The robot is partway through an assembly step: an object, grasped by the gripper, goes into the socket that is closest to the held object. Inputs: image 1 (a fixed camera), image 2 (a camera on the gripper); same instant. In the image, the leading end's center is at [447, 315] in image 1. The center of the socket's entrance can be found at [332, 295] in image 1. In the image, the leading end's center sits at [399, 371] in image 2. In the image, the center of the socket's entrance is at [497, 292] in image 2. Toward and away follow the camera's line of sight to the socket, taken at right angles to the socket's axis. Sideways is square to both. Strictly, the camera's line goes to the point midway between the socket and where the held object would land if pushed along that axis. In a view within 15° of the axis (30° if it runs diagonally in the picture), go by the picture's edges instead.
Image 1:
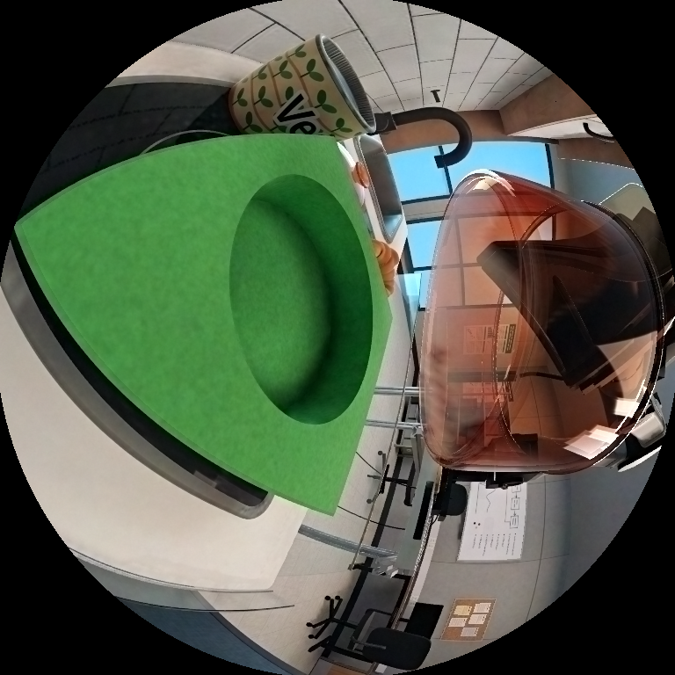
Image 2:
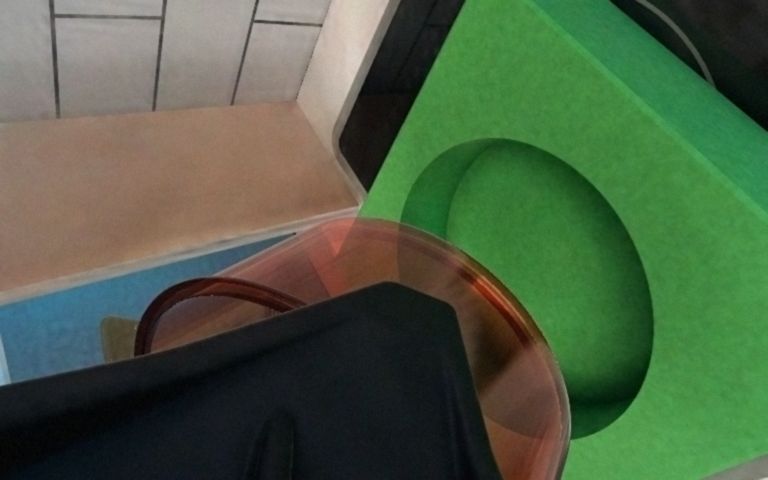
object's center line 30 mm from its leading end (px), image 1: [532, 330]
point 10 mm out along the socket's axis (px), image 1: [360, 292]
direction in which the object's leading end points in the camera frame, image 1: [-0.98, -0.13, 0.18]
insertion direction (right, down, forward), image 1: [-0.89, 0.03, 0.46]
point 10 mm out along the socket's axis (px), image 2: [472, 303]
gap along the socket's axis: 36.1 mm
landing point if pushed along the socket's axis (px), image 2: [497, 322]
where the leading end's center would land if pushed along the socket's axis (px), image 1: [331, 322]

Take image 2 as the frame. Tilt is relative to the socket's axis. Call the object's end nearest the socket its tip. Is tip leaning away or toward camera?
away

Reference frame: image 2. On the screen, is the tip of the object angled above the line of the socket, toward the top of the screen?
Yes

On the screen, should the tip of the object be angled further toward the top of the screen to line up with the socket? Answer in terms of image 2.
No

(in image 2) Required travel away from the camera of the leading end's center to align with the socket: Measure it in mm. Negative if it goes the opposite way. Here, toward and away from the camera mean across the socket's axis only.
-5.0

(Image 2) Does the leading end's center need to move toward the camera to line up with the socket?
yes

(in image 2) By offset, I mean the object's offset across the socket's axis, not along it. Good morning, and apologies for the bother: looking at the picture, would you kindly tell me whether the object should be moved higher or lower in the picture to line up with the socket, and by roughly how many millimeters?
Higher, by 7.4 mm

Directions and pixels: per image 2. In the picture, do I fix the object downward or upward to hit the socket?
Fix it upward in the picture.

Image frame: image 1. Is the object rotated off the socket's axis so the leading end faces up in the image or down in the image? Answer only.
up

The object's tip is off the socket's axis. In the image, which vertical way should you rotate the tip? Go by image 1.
Down

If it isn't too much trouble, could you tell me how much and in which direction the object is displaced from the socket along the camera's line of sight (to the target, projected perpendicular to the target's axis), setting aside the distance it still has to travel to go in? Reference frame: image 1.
2.2 mm toward the camera

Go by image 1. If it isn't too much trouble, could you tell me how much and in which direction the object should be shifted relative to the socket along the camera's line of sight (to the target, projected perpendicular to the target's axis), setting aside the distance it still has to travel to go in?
2.2 mm away from the camera
